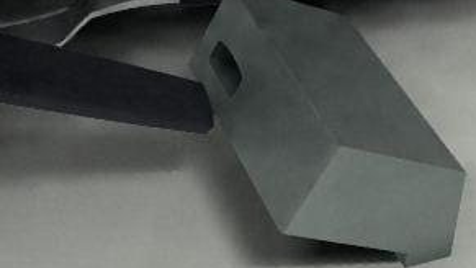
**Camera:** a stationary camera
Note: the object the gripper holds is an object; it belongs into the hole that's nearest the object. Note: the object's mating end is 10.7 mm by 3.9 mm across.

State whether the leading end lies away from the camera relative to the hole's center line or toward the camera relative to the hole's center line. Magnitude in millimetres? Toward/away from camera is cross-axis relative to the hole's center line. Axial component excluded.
away, 1 mm
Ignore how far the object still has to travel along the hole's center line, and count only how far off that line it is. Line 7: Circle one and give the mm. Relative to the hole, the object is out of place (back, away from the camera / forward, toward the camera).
Back, away from the camera, 1 mm
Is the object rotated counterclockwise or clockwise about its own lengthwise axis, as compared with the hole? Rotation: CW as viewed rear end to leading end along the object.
clockwise
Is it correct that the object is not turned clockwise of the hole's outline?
No
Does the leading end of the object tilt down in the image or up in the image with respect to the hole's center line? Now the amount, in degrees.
0°
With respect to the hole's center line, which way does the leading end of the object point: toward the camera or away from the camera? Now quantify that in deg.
0°
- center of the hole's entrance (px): (225, 67)
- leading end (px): (209, 109)
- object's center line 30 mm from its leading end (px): (51, 76)
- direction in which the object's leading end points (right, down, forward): [0.85, 0.16, 0.50]
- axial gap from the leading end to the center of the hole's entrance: 1 mm
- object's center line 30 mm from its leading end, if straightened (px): (51, 75)
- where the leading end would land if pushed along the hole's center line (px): (213, 110)
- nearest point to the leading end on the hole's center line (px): (221, 66)
